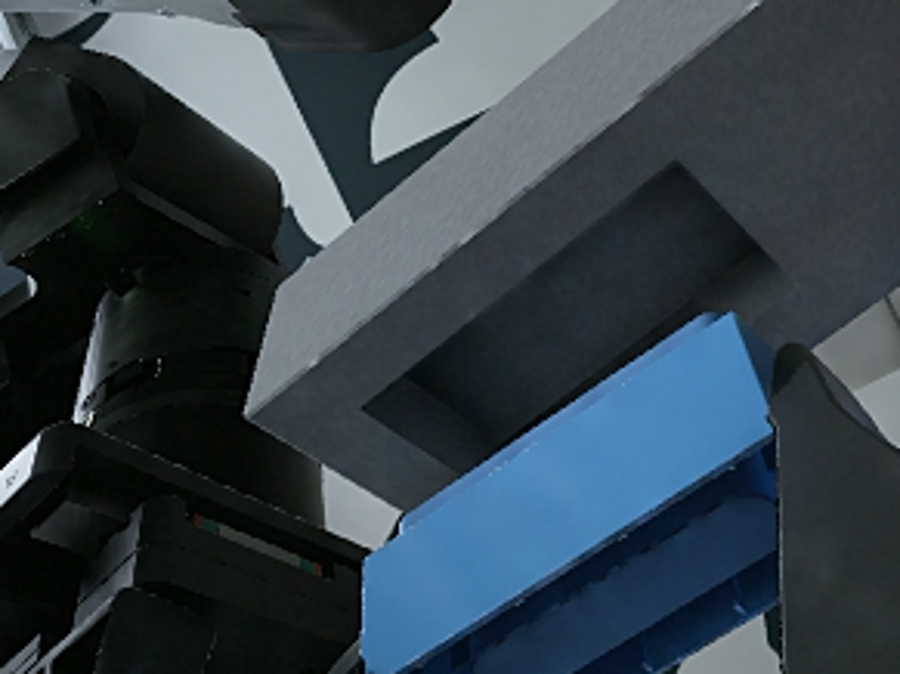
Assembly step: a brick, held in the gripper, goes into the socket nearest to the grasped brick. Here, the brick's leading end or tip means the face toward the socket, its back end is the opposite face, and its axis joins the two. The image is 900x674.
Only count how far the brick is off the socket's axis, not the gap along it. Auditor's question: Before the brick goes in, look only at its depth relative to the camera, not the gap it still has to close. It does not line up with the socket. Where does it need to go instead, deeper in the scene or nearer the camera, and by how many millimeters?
Nearer the camera, 4.0 mm

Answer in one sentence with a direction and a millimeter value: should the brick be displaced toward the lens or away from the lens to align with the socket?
It should be displaced 4.0 mm toward the lens.

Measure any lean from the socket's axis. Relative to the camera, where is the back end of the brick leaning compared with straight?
Away from the camera

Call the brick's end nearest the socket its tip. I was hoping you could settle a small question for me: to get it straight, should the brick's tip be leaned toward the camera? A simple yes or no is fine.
No

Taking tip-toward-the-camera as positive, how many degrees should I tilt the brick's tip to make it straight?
-6 degrees
